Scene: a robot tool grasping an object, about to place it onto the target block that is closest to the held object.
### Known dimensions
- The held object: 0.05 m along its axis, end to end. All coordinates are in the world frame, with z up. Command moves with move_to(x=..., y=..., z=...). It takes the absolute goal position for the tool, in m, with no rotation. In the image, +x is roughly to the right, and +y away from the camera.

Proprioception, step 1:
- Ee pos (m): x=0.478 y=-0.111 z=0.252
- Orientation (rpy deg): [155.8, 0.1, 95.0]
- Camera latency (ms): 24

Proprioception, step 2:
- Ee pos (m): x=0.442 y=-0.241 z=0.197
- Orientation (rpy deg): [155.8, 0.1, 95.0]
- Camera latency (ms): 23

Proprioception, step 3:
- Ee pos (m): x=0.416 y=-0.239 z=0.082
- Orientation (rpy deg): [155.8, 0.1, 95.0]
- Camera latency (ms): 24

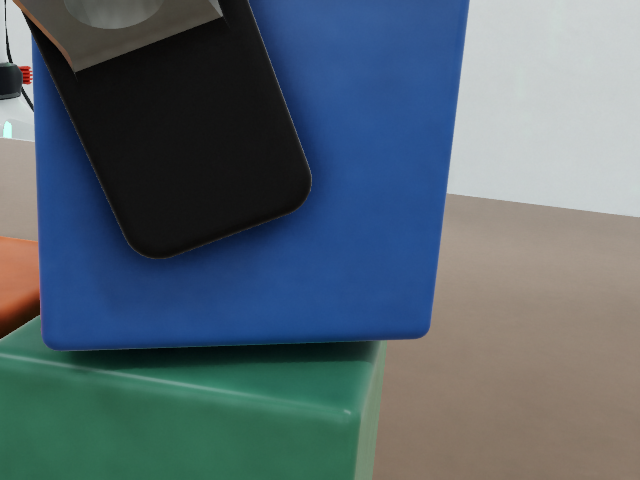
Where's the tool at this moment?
x=0.416 y=-0.239 z=0.082
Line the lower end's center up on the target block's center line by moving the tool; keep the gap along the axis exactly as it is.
move_to(x=0.416, y=-0.243, z=0.082)
